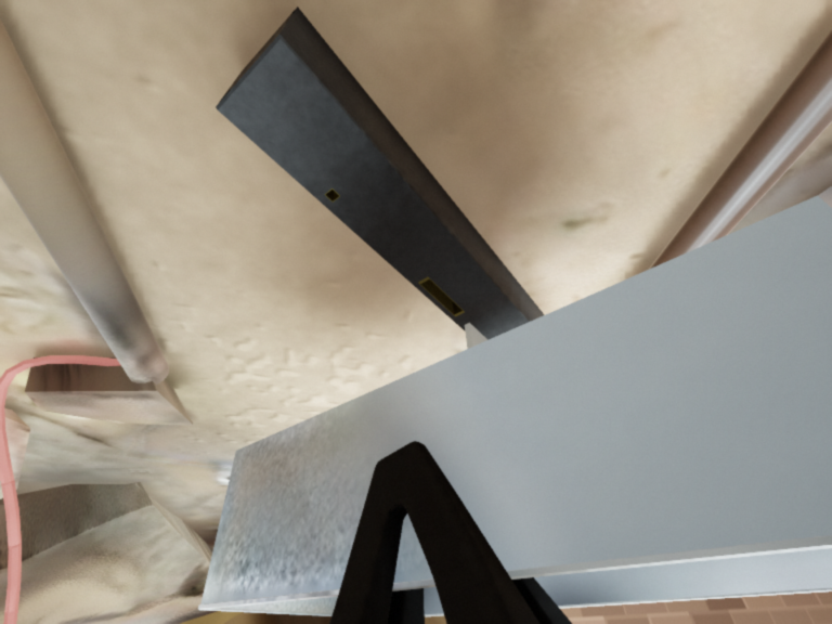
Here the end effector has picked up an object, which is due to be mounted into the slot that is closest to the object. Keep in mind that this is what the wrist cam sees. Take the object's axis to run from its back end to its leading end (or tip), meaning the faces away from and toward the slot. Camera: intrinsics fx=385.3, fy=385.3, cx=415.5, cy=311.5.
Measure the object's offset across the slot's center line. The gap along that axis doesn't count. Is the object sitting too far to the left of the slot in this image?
No
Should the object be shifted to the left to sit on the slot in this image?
Yes
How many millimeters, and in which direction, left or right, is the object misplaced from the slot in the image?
14 mm, right
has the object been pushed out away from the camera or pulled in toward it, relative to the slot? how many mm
pushed out away from the camera, 16 mm
